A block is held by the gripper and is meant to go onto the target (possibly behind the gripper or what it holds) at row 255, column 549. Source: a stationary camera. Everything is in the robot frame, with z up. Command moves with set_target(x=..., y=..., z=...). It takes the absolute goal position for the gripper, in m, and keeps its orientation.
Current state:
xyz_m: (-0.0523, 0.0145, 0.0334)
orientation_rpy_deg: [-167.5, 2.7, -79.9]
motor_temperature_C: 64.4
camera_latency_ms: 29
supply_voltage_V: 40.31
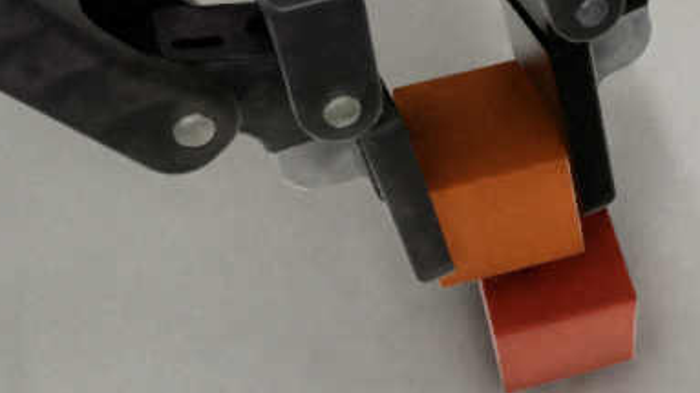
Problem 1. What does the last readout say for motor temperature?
64.4 C
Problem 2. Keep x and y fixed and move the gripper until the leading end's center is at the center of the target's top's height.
set_target(x=-0.0523, y=0.0145, z=0.0302)
